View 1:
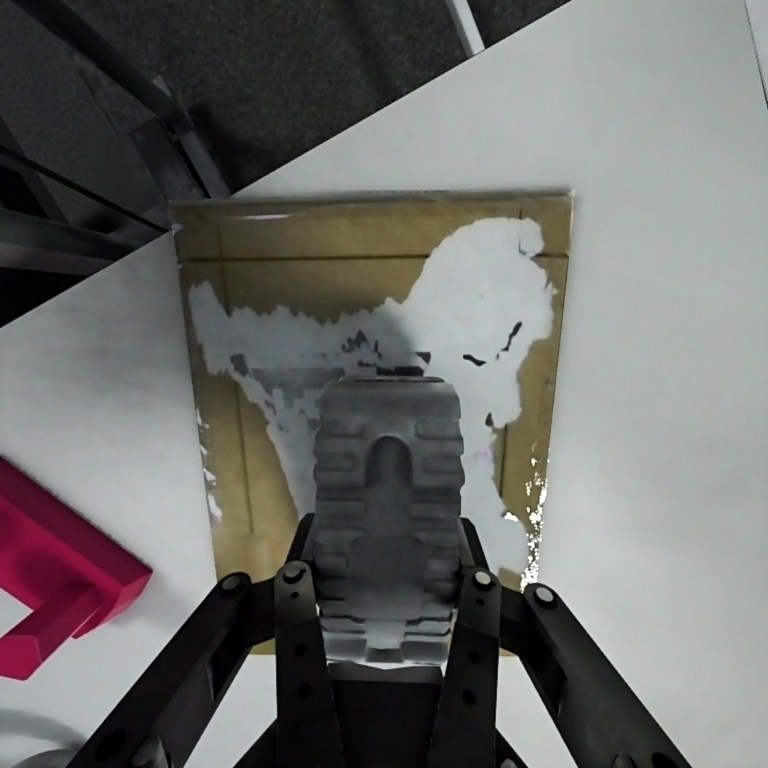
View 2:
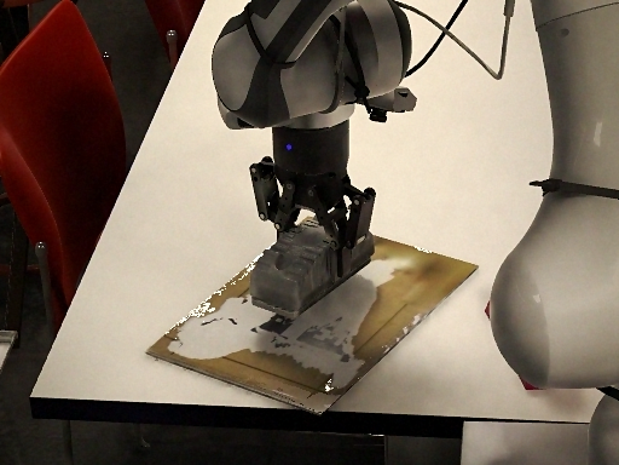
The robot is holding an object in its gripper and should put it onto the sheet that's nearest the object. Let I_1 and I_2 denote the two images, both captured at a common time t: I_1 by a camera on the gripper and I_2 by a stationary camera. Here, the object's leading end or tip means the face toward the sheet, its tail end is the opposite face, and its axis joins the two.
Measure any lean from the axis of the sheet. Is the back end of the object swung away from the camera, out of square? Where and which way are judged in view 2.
Yes
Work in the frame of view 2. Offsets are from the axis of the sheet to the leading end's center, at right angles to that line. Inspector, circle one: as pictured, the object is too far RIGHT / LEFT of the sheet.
Left
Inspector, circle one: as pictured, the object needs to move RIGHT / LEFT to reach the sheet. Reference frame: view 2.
Right
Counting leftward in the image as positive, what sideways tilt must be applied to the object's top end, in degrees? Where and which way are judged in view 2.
2°
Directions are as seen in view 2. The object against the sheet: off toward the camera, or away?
away
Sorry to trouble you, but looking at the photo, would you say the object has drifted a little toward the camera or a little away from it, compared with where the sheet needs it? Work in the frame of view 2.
away
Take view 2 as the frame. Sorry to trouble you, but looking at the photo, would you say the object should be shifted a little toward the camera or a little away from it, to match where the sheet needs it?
toward
